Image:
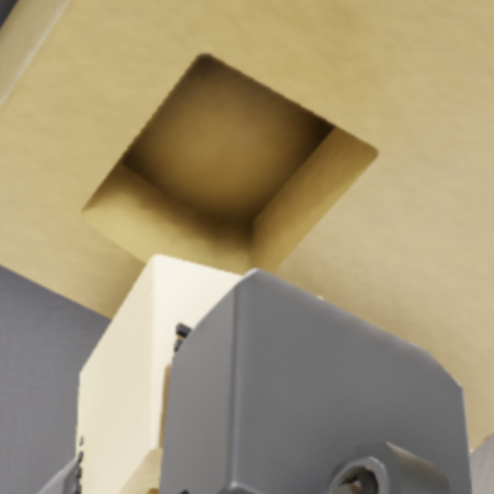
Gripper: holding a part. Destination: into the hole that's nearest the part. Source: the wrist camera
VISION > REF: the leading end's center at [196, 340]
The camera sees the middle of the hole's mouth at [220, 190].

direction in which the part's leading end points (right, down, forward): [0.01, -0.77, 0.63]
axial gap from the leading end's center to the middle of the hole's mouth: 7.1 mm
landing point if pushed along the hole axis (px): [202, 277]
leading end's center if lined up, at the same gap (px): [214, 253]
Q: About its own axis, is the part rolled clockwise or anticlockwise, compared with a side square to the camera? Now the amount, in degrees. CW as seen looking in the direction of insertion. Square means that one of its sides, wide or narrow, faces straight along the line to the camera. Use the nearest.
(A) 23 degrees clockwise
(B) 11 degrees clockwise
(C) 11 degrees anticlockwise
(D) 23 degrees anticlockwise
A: A
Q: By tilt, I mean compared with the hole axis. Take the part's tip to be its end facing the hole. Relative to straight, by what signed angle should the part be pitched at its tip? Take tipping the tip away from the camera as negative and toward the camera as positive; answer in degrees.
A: -9°
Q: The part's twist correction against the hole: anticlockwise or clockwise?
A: The twist correction is clockwise.
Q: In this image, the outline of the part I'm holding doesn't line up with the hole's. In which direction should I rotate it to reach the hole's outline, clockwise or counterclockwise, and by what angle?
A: Clockwise, 9°.
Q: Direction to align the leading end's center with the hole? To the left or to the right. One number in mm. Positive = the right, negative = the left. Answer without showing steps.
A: 0.8
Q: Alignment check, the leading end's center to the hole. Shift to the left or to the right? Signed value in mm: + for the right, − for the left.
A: 0.8
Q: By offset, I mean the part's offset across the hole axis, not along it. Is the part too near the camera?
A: No
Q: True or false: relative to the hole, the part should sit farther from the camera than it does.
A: False
